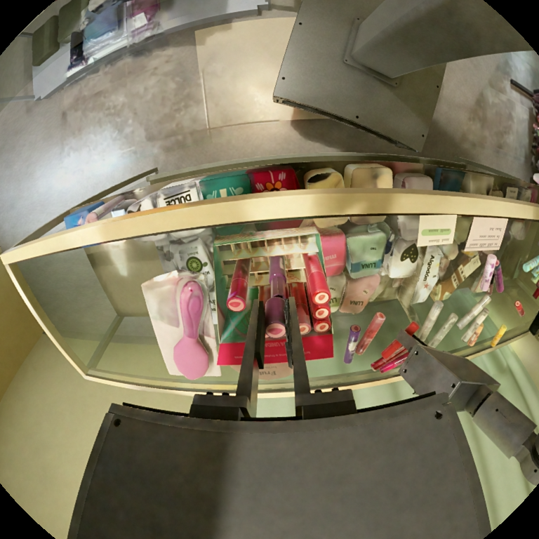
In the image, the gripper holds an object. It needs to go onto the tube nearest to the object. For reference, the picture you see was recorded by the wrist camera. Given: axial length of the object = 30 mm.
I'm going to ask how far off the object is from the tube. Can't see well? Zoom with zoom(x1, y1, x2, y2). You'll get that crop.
zoom(220, 250, 320, 350)
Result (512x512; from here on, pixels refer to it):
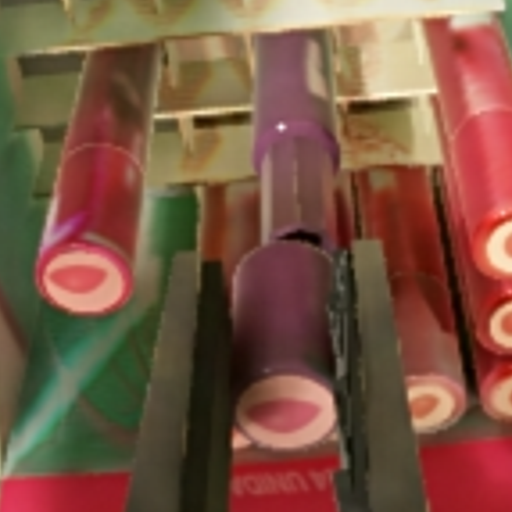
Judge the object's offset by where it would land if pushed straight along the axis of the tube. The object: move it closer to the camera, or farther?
Farther
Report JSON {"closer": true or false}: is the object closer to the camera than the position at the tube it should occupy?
{"closer": true}
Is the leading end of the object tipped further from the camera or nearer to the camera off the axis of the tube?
Further
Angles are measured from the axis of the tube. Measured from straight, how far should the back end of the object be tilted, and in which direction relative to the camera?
4.3°, away from the camera
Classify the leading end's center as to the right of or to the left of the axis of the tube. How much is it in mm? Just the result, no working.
Left, 2.2 mm
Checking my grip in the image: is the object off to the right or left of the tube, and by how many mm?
Left, 2.2 mm
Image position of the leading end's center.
(287, 282)
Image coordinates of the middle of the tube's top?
(300, 252)
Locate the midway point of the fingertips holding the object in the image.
(283, 302)
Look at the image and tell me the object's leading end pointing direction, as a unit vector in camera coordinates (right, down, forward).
[0.03, -0.48, 0.88]
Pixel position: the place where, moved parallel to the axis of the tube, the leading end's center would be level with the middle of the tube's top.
(286, 226)
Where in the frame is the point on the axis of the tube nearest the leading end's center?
(301, 308)
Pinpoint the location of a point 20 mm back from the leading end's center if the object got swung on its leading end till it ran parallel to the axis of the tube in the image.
(289, 372)
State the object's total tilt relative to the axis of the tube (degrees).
4.4°
